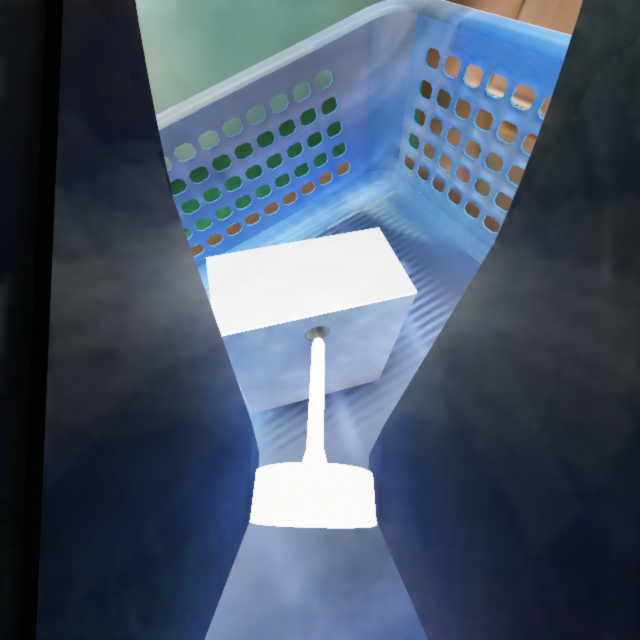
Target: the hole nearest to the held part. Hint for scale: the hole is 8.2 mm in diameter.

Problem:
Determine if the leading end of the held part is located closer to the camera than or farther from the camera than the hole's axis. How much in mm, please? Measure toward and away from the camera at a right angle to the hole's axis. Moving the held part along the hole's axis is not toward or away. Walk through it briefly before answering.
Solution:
Leading end at [318, 340], hole at [317, 333]
Gap along the axis ≈ 0.7 mm
Pushed straight in, it lands at [317, 338]
Its miss has a component of 4.9 px farther from the camera
Scale that way ≈ 1.38 px/mm
Offset = 4.9 / 1.38 = 3.6 mm
=> 3.6 mm farther
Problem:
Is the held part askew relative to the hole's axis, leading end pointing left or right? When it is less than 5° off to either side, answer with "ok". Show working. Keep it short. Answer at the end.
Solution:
Leading end at [318, 340]
50 mm back along its center line: [313, 494]
If it were straight, that would be at [367, 487]
The difference has a component of 52.4 px left
At about 3.61 px/mm, that's 52.4 / 3.61 = 14.5 mm
Its back end leans asin(14.5 / 50) = 17° that way, so its leading end points right
=> right
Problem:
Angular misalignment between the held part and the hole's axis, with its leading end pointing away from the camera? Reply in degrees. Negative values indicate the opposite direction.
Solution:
4
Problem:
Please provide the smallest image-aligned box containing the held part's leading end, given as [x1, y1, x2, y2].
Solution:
[312, 336, 324, 343]
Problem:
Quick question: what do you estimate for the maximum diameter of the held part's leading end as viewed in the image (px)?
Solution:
12
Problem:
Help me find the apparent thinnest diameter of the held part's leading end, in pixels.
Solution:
6
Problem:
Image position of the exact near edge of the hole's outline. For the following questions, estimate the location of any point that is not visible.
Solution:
[315, 327]
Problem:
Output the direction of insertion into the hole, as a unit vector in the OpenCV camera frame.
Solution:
[-0.28, -0.79, 0.54]
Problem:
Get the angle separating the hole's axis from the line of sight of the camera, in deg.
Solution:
59
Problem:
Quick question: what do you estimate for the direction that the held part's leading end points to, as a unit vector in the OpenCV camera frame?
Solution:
[0.02, -0.81, 0.58]
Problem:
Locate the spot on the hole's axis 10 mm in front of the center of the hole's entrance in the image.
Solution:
[325, 357]
